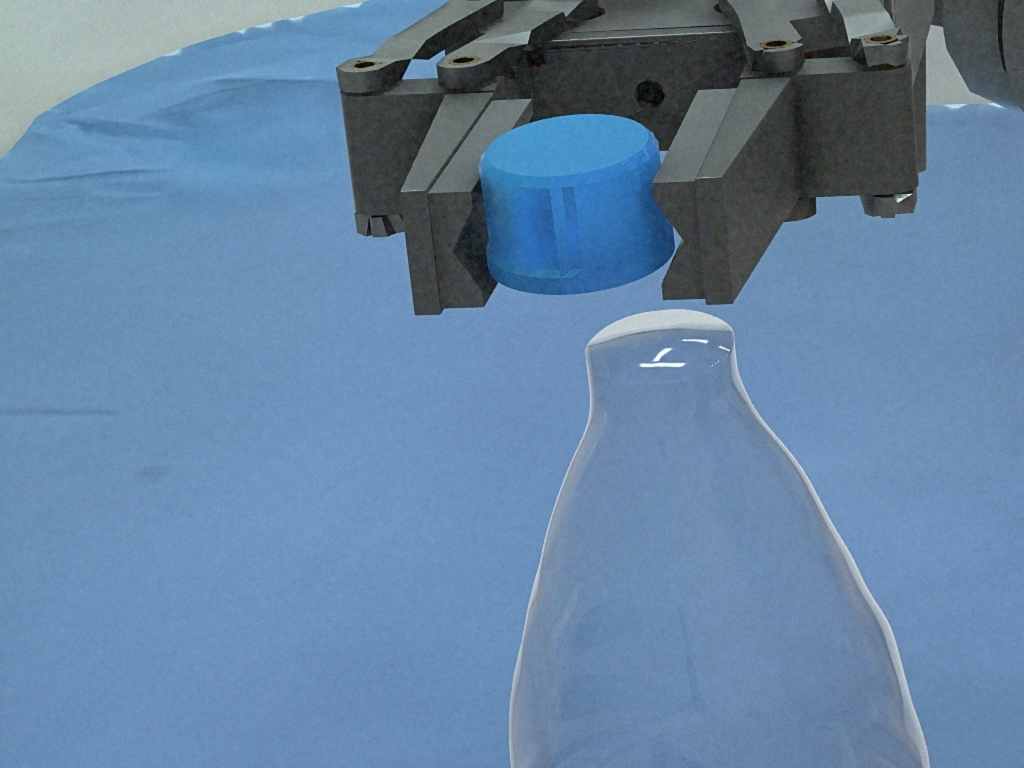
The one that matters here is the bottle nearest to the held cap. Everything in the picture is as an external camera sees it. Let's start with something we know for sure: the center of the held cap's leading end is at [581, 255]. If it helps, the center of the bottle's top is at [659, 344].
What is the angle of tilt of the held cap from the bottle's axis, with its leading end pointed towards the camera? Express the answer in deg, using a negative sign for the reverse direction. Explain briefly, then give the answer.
Leading end at [581, 255]
20 mm back along its center line: [567, 149]
If it were straight, that would be at [566, 151]
The difference has a component of 2.6 px farther from the camera
At about 2.4 px/mm, that's 2.6 / 2.4 = 1.1 mm
Its top leans asin(1.1 / 20) = 3° that way, so its leading end points closer to the camera
=> 3
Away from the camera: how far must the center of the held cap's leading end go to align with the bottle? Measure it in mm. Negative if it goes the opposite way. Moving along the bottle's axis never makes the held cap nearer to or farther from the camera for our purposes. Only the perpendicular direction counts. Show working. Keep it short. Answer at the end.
Leading end at [581, 255], bottle at [659, 344]
Gap along the axis ≈ 14.9 mm
Pushed straight on, it lands at [592, 331]
Its miss has a component of 22.3 px farther from the camera
Scale that way ≈ 2.64 px/mm
Offset = 22.3 / 2.64 = 8.4 mm
=> -8.4
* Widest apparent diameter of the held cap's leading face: 187 px
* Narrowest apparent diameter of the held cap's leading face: 73 px
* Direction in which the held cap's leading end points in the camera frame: [0.13, 0.90, 0.42]
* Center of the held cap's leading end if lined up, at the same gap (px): [649, 268]
